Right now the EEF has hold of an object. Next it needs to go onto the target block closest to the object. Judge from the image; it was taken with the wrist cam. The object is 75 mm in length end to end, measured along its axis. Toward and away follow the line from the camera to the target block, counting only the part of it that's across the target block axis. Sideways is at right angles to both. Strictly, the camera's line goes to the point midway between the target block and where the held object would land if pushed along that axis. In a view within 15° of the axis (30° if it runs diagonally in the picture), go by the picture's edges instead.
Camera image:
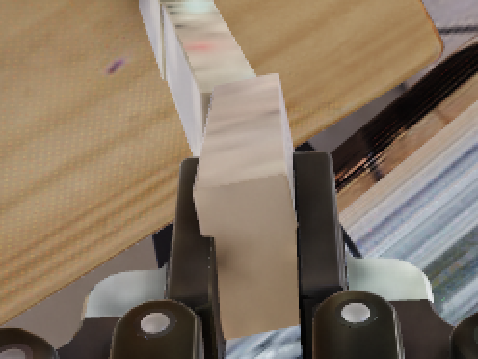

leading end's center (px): (256, 131)
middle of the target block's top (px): (233, 138)
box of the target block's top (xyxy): [199, 85, 266, 190]
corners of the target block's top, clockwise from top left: (199, 92), (263, 85), (266, 183), (203, 190)
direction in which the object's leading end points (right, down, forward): [-0.02, -0.12, 0.99]
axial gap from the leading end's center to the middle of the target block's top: 10 mm
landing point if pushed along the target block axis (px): (248, 114)
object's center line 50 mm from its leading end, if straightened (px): (309, 243)
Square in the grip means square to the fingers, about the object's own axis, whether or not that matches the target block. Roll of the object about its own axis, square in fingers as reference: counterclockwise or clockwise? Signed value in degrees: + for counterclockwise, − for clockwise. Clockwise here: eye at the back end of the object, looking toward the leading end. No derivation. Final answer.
+8
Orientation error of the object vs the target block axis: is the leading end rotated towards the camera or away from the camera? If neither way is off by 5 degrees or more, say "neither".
away
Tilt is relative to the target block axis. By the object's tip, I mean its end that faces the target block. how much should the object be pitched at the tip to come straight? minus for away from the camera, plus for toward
+13°
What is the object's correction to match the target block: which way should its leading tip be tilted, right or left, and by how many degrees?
Left, 6 degrees
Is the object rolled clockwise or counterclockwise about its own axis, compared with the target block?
counterclockwise
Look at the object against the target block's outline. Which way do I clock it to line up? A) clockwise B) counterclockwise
A
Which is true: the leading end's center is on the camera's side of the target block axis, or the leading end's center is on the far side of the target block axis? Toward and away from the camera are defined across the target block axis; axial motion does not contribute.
camera's side
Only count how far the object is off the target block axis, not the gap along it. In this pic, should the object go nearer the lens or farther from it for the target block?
Farther
